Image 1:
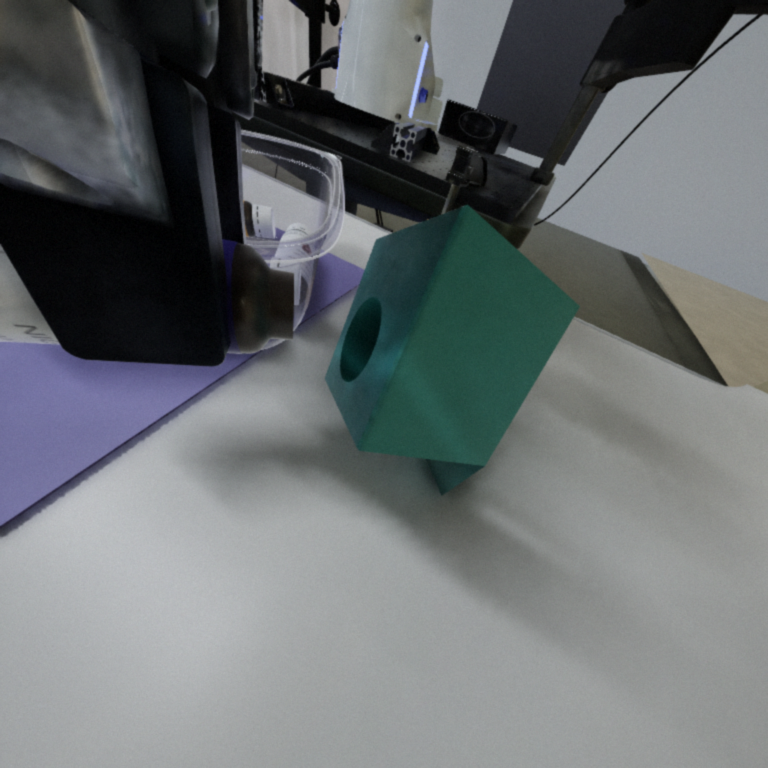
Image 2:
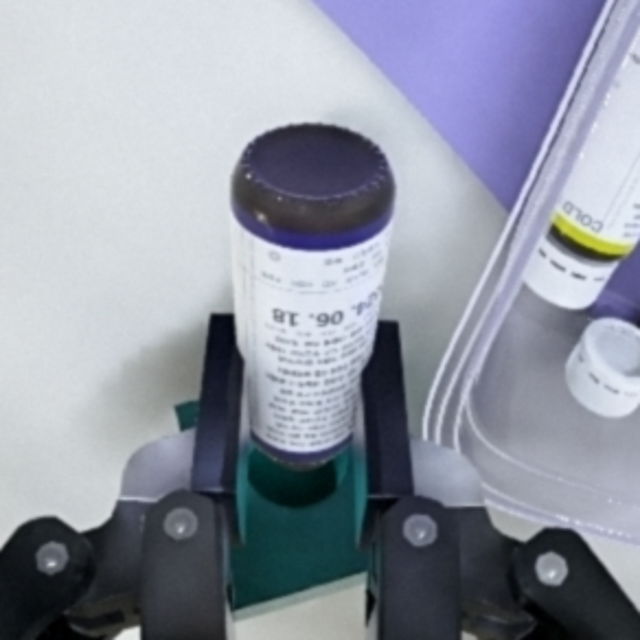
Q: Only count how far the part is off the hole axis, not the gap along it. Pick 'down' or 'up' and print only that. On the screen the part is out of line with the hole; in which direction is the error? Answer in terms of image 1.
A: up
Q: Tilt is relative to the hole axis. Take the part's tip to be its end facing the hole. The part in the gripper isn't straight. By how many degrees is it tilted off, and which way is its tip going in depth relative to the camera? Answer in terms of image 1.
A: 4°, tip toward the camera
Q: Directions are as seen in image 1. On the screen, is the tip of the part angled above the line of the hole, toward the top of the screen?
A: Yes
